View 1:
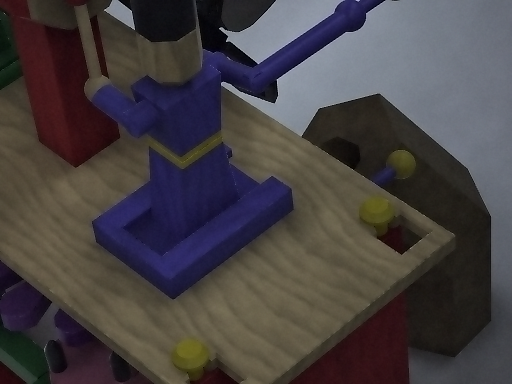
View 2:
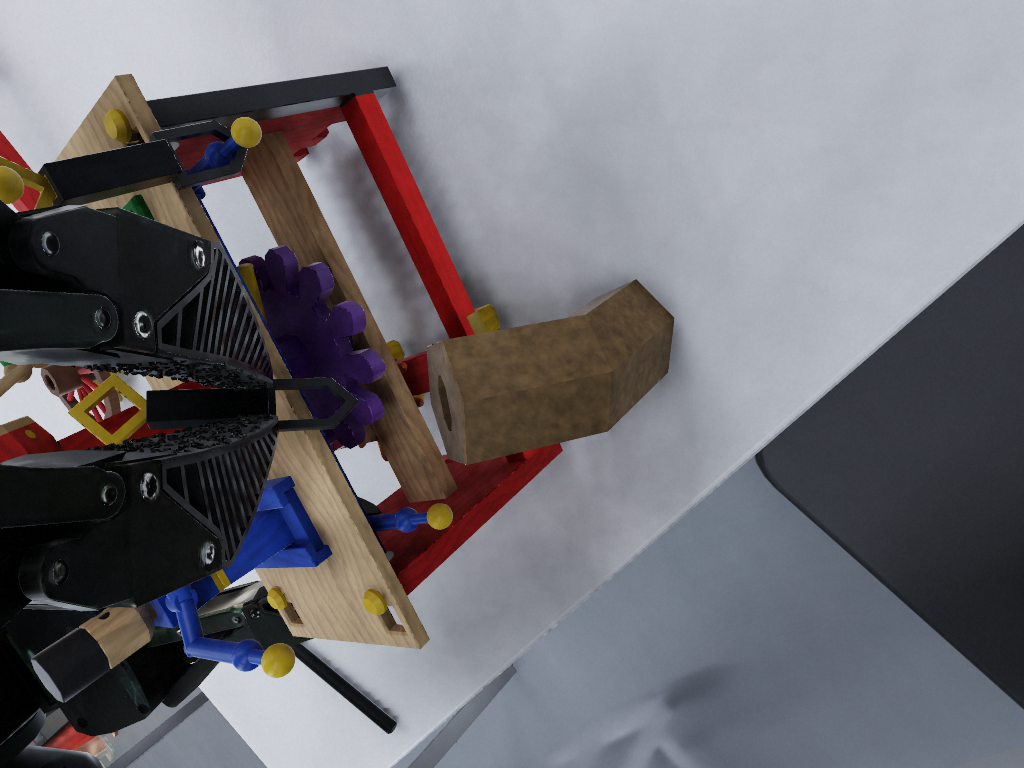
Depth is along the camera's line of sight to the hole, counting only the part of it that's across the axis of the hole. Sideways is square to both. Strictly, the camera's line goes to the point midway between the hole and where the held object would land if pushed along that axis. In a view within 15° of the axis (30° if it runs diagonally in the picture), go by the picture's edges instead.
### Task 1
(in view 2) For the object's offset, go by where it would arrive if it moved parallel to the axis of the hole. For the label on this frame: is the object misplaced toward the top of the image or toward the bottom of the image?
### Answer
Top
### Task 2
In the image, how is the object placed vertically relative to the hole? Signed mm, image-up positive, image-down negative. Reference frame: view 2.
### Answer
+5.7 mm
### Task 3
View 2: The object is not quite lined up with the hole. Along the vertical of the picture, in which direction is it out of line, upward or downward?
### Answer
Upward
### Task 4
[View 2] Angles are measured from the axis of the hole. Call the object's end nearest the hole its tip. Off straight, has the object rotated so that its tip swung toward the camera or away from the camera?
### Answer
Away from the camera
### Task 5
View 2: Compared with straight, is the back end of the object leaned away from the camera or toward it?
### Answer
Toward the camera
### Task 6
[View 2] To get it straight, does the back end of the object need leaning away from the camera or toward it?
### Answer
Away from the camera
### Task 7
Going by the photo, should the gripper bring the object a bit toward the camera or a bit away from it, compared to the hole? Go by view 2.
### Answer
A bit away from the camera, 2.7 mm.
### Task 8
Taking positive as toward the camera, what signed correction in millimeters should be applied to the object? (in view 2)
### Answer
-2.7 mm
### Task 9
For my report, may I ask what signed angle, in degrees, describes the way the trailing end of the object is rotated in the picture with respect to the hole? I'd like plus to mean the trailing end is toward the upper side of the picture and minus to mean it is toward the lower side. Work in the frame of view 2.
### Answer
+9°
